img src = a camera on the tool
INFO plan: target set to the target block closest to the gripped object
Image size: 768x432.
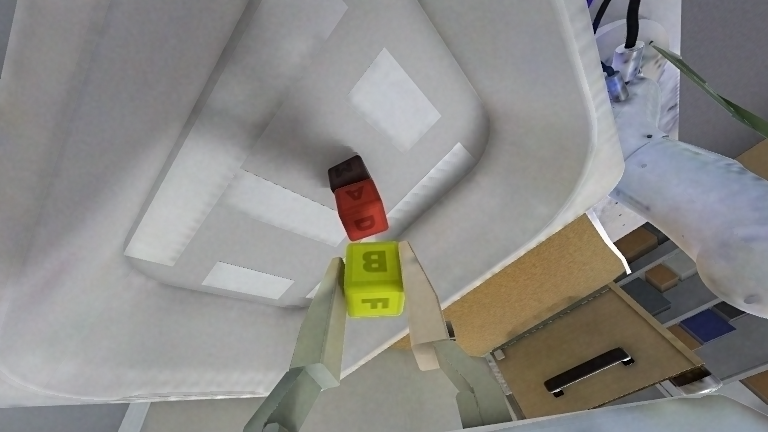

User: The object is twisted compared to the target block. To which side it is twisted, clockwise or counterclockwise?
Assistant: Clockwise
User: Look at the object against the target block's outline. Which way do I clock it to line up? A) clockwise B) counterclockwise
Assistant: B
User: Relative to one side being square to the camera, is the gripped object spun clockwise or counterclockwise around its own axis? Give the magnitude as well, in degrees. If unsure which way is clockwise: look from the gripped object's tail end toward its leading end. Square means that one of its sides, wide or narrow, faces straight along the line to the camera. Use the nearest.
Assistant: Clockwise, 2 deg
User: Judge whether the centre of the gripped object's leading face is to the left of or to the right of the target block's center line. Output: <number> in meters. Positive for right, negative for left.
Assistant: -0.002
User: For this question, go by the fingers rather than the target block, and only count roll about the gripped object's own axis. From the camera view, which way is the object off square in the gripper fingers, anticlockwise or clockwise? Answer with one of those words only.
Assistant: clockwise
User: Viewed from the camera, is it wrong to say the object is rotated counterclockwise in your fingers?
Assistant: Yes
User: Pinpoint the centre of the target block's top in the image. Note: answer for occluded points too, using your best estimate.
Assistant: [365, 223]
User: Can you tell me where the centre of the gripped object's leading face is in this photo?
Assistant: [373, 257]
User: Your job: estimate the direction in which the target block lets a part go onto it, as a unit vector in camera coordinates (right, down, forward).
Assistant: [-0.26, -0.64, 0.73]
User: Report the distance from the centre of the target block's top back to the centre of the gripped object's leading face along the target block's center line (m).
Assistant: 0.033 m
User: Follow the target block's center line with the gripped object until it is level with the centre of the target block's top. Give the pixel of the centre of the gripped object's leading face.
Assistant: [363, 224]
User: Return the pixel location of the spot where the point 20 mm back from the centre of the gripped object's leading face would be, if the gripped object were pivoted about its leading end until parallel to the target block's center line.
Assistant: [380, 281]
